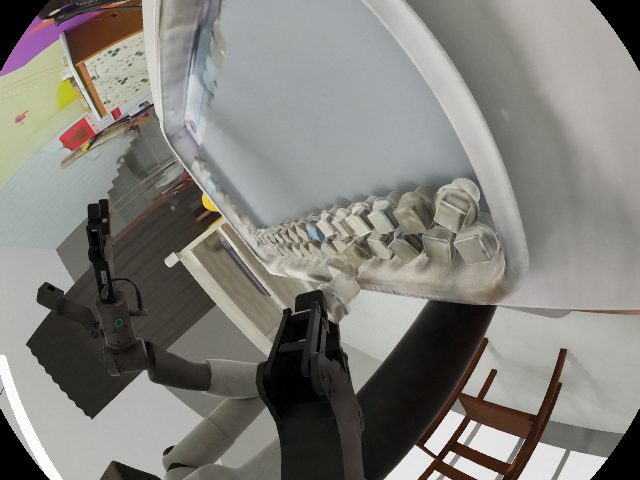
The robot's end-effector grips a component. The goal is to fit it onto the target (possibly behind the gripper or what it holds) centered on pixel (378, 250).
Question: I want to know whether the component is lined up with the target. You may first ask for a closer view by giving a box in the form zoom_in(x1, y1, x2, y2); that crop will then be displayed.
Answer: zoom_in(290, 200, 410, 320)
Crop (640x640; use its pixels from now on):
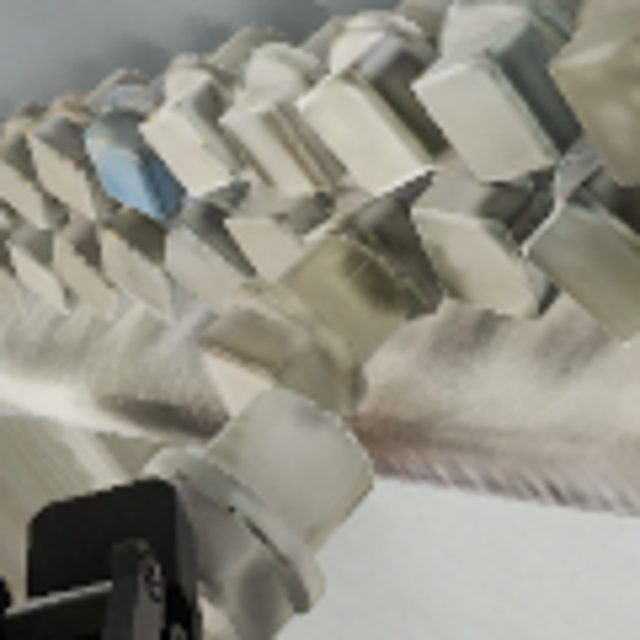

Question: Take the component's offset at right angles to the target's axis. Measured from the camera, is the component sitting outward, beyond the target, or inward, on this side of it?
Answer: Inward
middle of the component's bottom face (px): (318, 437)
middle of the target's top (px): (470, 268)
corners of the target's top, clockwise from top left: (403, 209), (501, 229), (537, 327), (442, 303)
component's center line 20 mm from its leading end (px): (218, 549)
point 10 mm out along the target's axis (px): (430, 313)
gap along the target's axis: 36.7 mm
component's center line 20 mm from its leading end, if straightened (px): (215, 545)
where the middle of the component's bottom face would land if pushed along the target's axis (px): (481, 258)
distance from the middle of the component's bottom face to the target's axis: 3.9 mm
